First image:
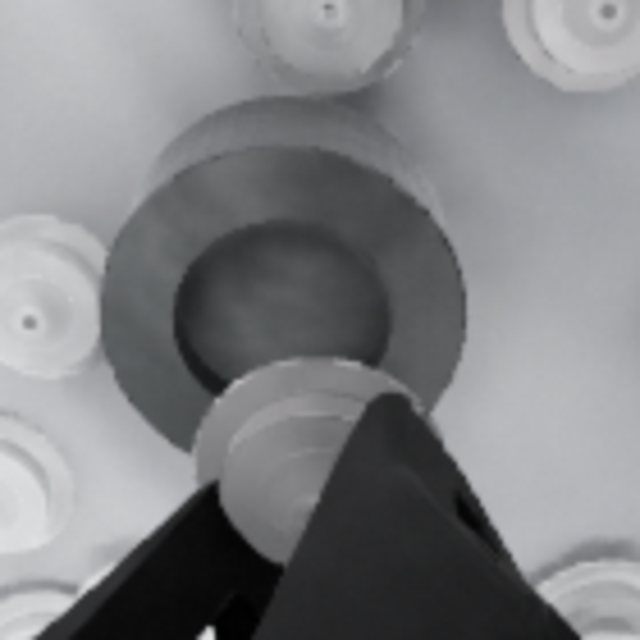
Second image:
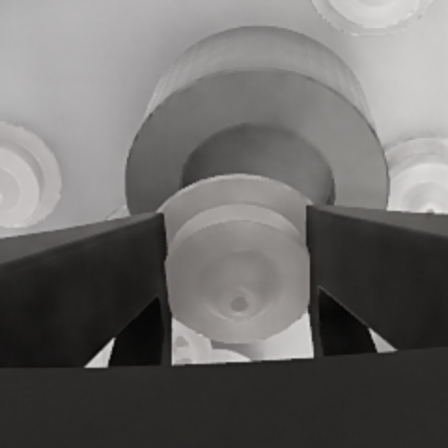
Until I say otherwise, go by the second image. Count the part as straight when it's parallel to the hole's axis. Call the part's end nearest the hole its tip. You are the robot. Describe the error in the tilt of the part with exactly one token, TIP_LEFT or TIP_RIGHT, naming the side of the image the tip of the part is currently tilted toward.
TIP_LEFT
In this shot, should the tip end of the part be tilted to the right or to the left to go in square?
It should be tilted to the right.
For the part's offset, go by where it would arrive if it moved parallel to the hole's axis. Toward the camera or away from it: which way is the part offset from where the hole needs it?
Toward
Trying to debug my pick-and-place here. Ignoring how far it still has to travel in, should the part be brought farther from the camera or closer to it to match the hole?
Farther
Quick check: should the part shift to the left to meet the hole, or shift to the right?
It should shift to the right.
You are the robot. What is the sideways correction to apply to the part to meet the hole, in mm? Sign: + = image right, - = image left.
+2.5 mm
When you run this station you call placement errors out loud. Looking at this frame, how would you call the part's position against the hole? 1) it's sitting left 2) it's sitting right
1
